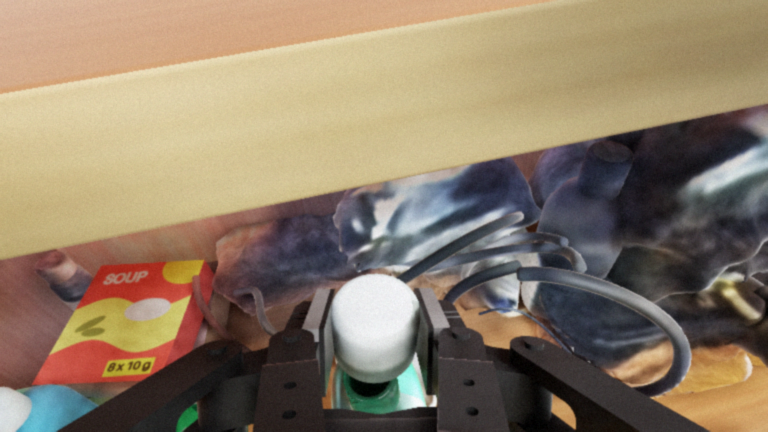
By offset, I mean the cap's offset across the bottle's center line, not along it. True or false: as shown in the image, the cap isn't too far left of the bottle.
True
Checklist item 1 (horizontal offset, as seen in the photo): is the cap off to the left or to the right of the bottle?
Right
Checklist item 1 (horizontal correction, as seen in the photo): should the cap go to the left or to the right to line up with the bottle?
Left
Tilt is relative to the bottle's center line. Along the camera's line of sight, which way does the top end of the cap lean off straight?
Away from the camera
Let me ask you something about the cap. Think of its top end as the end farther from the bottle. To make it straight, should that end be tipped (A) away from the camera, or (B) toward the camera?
B
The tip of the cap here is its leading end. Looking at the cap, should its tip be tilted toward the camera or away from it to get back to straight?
away
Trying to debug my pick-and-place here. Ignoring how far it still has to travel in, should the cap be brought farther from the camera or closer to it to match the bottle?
Closer
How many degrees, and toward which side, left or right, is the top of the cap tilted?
7.0 degrees, right
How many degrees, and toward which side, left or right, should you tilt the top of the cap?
7.0 degrees, left
